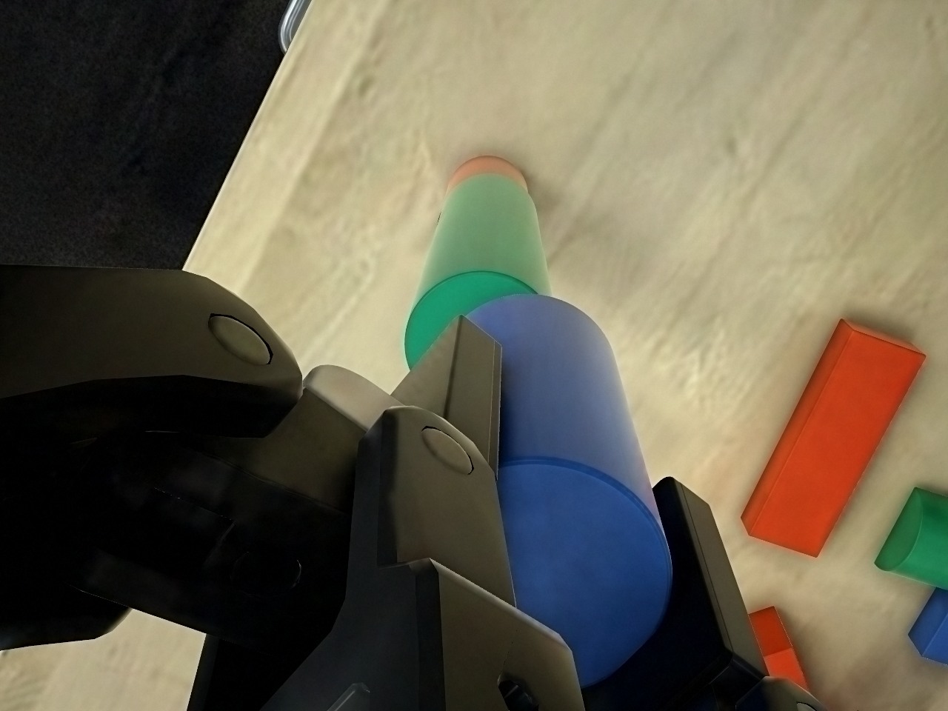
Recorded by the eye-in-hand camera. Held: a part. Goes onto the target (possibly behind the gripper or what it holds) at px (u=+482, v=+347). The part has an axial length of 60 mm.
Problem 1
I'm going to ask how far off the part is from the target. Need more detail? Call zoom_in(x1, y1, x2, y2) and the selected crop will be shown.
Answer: zoom_in(250, 100, 800, 650)
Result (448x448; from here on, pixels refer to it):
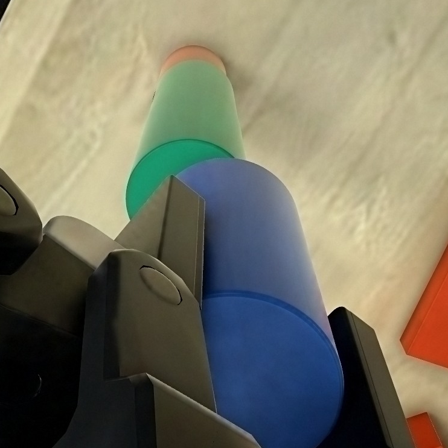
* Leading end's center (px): [225, 227]
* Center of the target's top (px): [188, 201]
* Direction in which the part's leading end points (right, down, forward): [0.04, -0.34, 0.94]
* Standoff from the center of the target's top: 25.6 mm
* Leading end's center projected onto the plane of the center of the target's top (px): [222, 187]
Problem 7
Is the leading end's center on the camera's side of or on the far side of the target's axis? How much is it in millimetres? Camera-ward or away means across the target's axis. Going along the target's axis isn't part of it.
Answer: 3.5 mm to the camera's side
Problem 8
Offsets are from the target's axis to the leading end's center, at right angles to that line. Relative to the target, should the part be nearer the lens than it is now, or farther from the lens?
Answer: Farther
